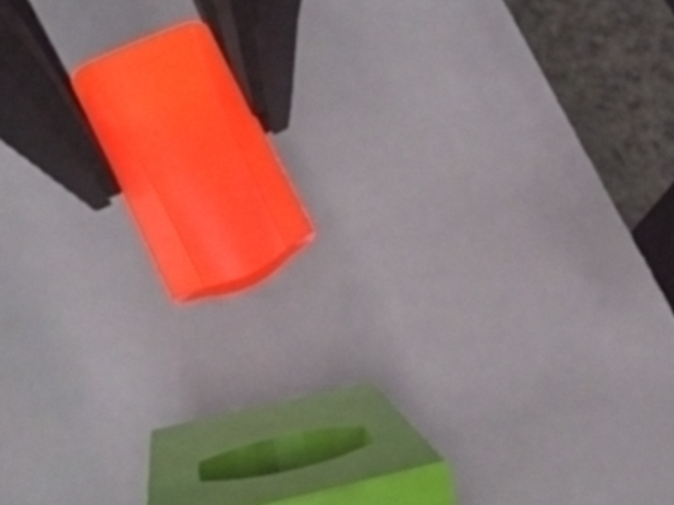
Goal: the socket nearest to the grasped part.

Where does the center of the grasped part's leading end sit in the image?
(251, 280)
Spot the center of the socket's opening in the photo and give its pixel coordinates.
(285, 452)
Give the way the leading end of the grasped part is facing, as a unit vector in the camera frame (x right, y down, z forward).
[0.46, 0.89, -0.09]
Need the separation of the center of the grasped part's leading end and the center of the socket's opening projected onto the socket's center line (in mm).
25
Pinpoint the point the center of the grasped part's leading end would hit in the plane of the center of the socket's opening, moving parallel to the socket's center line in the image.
(278, 436)
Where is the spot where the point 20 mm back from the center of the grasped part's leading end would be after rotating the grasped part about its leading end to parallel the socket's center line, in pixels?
(229, 152)
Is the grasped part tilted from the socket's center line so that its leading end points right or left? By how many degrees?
16° right
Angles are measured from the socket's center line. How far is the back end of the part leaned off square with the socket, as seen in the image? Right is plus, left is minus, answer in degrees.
-16°
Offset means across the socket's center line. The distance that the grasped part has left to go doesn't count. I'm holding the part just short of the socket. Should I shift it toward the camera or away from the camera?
I should shift it toward the camera.
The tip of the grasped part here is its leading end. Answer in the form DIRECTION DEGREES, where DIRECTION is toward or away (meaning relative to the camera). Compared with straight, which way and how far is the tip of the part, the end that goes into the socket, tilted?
toward 15
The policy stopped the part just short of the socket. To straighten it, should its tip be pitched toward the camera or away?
Its tip should be pitched away from the camera.
